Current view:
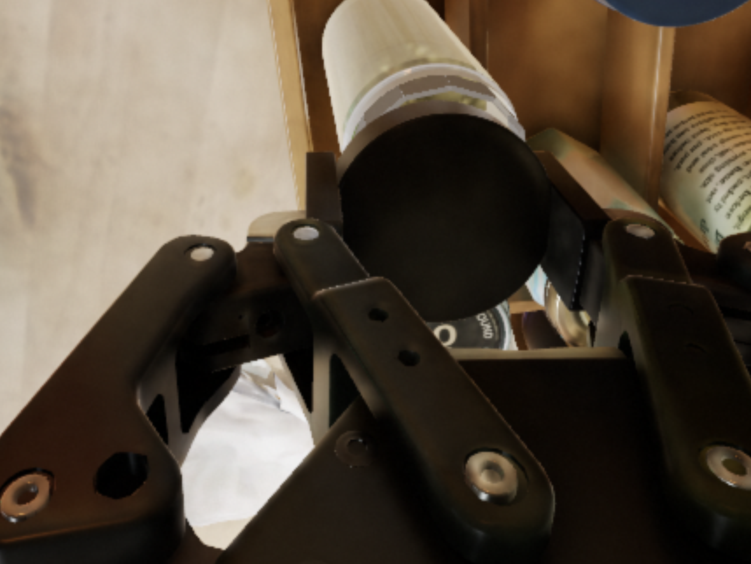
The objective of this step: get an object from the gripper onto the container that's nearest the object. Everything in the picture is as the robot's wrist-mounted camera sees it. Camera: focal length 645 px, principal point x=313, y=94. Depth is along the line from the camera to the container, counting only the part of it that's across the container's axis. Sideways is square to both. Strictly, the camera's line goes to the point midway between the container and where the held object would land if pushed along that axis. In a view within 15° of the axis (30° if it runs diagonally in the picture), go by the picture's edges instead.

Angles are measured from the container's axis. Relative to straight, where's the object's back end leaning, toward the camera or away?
It's leaning toward the camera.
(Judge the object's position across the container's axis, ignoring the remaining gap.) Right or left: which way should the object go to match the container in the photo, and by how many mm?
Right, 5.3 mm
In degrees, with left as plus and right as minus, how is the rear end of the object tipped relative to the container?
-3°
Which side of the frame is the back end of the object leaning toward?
Right
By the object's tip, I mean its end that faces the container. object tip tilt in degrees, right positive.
-3
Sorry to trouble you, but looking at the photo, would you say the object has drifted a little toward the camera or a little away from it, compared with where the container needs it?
away
